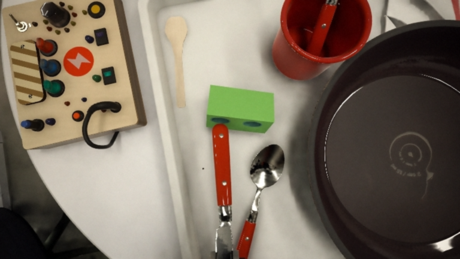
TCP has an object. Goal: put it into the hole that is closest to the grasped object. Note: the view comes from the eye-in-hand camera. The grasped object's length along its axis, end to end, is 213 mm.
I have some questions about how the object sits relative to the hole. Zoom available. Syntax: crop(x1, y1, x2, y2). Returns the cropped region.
crop(160, 80, 260, 180)
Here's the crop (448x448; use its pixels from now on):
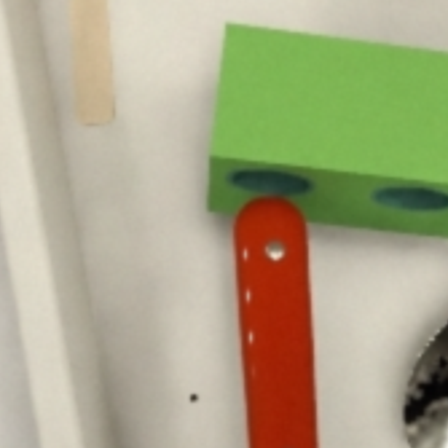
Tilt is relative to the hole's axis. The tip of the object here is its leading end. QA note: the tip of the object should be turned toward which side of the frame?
Right
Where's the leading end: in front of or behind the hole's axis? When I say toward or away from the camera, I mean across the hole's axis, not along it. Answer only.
behind
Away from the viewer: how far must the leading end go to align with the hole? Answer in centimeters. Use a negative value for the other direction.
-0.4
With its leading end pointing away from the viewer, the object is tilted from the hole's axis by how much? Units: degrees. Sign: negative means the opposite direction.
2
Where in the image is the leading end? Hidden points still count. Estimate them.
[268, 197]
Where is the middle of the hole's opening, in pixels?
[270, 182]
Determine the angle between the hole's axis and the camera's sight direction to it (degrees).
65°
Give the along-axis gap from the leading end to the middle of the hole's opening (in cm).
0.2 cm
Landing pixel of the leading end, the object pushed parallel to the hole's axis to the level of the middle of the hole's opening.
[268, 188]
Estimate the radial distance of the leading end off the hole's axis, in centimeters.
0.4 cm
